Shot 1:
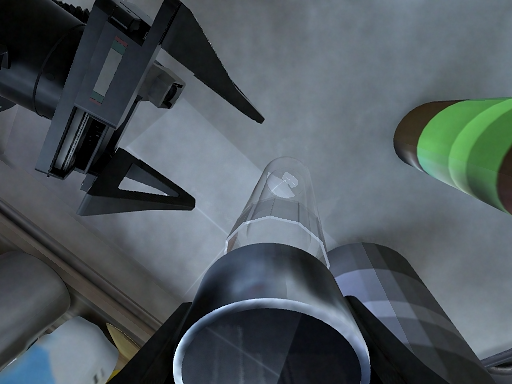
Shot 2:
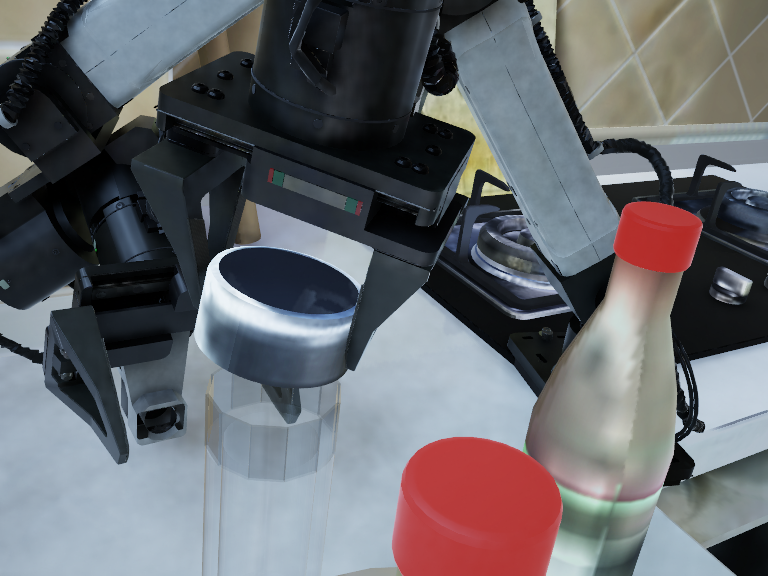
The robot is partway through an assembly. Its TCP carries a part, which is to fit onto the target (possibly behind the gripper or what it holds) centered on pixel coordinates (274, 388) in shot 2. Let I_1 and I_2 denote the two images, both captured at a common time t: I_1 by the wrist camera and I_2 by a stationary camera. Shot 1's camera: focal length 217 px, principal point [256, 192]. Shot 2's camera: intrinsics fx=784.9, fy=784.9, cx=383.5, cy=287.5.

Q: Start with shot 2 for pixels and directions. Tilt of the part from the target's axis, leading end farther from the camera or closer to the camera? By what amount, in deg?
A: closer, 1°
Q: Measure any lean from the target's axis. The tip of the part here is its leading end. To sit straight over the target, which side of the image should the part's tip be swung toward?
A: Right
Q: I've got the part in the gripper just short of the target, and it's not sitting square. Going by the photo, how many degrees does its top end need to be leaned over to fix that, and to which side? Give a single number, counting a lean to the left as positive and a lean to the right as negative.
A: 9°
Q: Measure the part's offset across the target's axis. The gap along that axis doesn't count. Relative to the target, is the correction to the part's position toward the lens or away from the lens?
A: Away from the lens
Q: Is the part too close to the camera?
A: Yes.
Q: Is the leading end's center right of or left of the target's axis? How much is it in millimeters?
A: left, 2 mm
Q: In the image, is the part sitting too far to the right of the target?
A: No
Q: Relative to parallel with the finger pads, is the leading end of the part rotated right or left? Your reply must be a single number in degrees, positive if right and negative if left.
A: 1
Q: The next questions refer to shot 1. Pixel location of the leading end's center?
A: [268, 306]
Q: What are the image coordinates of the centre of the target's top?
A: [273, 264]
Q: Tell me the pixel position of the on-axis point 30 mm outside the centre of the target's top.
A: [266, 309]
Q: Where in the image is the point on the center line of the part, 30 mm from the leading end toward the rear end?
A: [269, 377]
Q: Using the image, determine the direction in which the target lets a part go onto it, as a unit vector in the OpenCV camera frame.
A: [0.18, -0.35, 0.92]
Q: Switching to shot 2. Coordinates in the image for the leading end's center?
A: [273, 344]
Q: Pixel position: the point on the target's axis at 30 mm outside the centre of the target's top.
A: [278, 329]
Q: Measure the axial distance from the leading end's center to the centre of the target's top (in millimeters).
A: 25 mm
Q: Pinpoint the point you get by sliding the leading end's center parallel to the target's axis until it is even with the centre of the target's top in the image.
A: [270, 393]
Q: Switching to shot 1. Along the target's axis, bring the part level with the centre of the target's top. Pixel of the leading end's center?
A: [273, 270]
